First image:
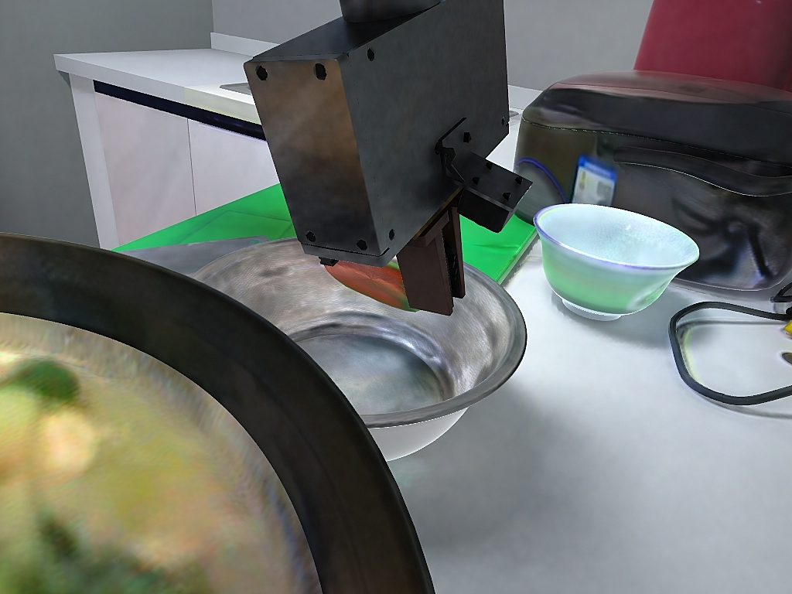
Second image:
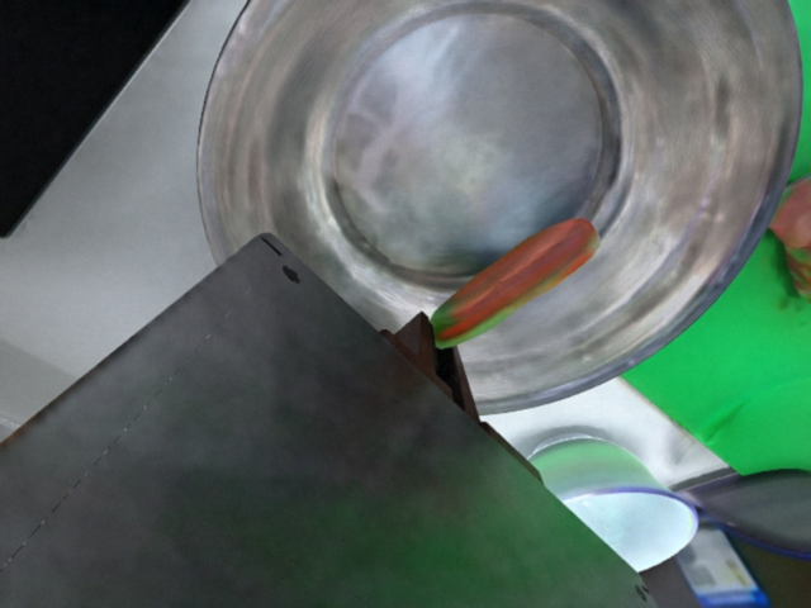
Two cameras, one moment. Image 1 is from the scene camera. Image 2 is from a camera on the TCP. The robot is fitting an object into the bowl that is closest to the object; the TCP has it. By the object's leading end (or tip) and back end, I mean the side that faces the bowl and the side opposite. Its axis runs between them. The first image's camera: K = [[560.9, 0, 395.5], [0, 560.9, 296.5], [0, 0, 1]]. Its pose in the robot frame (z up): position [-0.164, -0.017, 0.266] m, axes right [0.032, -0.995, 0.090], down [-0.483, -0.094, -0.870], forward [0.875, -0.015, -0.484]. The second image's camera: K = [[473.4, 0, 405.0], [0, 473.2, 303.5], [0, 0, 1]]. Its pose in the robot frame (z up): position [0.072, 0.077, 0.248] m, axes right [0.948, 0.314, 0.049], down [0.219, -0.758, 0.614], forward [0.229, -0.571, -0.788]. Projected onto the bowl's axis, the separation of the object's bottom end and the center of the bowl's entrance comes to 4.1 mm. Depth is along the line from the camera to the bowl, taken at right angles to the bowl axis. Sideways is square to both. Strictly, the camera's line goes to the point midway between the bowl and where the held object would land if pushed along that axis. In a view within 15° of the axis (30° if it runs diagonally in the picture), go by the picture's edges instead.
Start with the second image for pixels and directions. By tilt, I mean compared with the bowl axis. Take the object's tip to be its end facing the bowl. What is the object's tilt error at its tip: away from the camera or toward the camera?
The tip is off by 4.3° toward the camera.
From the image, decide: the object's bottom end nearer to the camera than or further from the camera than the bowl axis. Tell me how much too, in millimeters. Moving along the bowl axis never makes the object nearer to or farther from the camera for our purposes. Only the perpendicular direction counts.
Further, 13 mm
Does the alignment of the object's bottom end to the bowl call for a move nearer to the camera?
Yes
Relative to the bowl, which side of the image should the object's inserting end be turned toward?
Left
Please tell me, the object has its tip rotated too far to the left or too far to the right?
Too far to the right.
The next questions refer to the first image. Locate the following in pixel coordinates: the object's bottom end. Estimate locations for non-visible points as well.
(371, 297)
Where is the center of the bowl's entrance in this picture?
(350, 305)
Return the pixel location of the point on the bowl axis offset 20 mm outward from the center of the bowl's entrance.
(352, 277)
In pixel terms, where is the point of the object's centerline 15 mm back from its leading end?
(375, 276)
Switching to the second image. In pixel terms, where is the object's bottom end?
(493, 265)
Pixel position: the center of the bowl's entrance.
(491, 230)
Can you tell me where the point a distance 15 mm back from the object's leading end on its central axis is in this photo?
(499, 290)
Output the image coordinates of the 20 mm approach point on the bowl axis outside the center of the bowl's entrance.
(502, 258)
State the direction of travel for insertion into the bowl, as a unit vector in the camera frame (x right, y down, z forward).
[-0.05, -0.61, 0.79]
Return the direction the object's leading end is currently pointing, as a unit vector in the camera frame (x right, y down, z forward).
[-0.01, -0.69, 0.72]
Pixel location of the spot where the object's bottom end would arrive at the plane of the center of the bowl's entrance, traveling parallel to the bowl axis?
(491, 259)
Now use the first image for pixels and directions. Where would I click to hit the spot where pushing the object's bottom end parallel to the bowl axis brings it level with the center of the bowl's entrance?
(371, 303)
